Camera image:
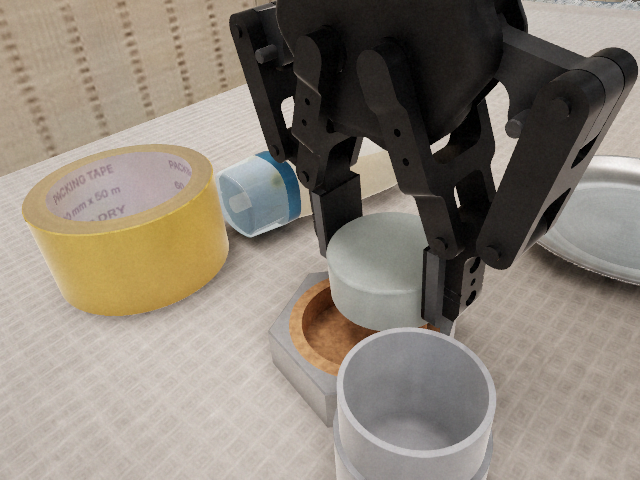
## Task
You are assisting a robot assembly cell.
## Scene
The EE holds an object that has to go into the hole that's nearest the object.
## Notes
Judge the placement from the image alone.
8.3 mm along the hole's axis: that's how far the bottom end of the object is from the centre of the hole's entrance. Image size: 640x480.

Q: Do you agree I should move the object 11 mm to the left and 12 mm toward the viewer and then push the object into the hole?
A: No. Tilt the object's rear end 2° to the right and 3° away from the viewer, pivoting on its leading end. Then make that move, and guide it straight in.
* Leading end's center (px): (390, 286)
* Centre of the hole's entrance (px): (363, 319)
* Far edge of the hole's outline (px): (365, 279)
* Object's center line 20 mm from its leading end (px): (389, 251)
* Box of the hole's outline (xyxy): [302, 279, 426, 368]
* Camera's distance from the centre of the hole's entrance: 21.3 cm
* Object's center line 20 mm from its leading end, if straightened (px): (391, 249)
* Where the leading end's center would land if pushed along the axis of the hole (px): (389, 300)
